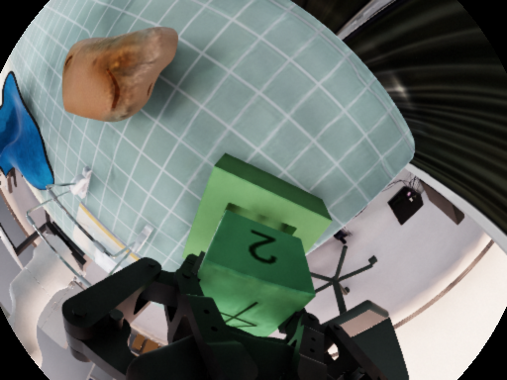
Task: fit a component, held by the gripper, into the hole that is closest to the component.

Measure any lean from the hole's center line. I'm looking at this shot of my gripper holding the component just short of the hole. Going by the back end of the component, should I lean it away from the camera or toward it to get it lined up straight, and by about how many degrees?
Away from the camera, 6.2°
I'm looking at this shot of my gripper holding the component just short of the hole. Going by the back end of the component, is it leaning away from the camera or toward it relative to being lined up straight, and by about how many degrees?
Toward the camera, 6.2°
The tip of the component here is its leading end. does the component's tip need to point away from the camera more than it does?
no
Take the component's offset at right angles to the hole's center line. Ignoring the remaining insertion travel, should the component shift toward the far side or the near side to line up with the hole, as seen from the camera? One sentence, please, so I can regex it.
It should shift toward the far side.
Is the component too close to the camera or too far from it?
Too close
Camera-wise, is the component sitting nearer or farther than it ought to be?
nearer
